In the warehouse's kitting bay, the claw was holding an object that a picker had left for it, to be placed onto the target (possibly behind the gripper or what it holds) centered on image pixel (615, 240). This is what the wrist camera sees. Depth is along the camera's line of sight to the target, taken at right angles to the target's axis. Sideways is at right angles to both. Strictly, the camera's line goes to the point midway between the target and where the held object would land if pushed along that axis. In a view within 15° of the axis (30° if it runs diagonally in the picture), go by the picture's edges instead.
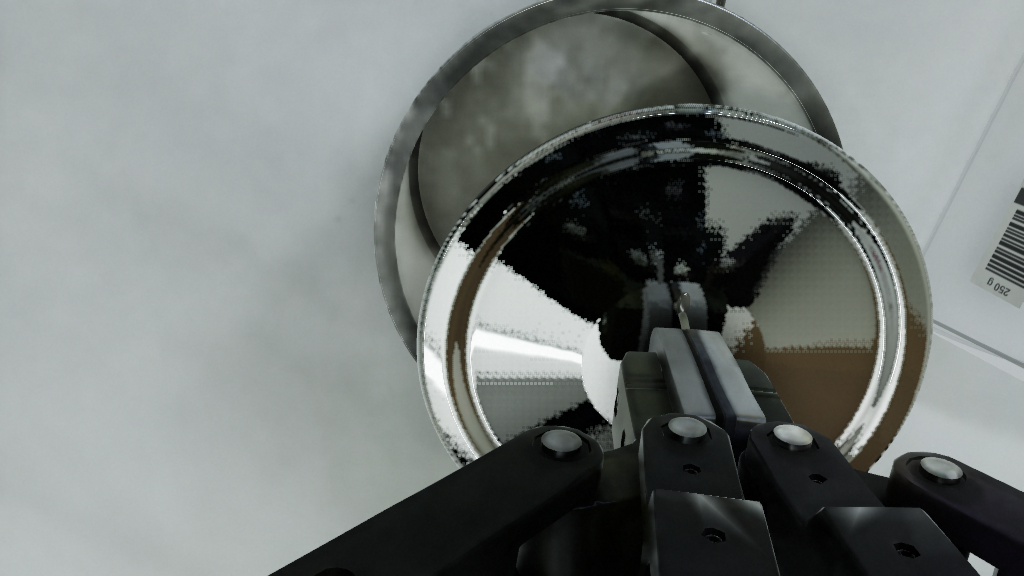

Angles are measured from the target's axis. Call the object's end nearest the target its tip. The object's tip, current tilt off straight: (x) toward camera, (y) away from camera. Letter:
x
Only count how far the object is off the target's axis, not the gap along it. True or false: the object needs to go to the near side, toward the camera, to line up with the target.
True
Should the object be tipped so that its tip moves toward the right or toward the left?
Its tip should move toward the left.
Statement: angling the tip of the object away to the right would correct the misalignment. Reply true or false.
false
